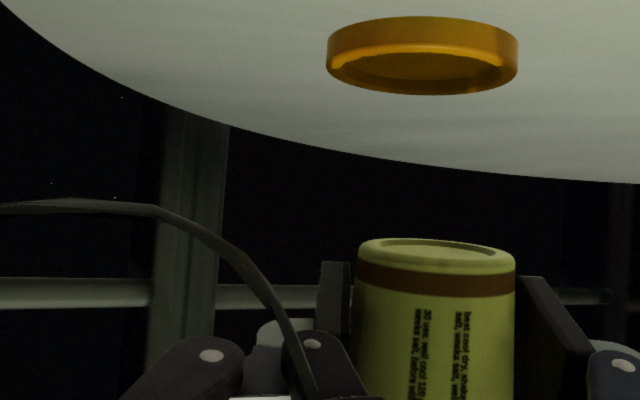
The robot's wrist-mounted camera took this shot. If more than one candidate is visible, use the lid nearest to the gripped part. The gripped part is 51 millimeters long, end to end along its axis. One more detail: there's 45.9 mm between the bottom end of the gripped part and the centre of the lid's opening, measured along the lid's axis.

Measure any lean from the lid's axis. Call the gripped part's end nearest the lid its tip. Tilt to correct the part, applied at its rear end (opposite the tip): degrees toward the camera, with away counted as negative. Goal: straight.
7.4°
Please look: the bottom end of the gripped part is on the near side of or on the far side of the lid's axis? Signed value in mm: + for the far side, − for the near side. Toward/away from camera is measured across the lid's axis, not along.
-12
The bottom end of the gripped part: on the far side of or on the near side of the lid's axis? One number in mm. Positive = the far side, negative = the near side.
-12
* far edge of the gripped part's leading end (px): (434, 238)
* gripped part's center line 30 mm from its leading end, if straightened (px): (428, 371)
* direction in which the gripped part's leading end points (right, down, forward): [0.05, -1.00, -0.07]
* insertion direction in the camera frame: [0.07, -1.00, 0.06]
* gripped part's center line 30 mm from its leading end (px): (427, 367)
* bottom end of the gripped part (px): (435, 247)
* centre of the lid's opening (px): (419, 74)
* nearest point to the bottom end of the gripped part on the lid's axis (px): (408, 245)
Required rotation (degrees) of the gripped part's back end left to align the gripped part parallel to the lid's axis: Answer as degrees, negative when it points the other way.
-0.1
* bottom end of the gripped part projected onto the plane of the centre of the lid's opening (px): (447, 62)
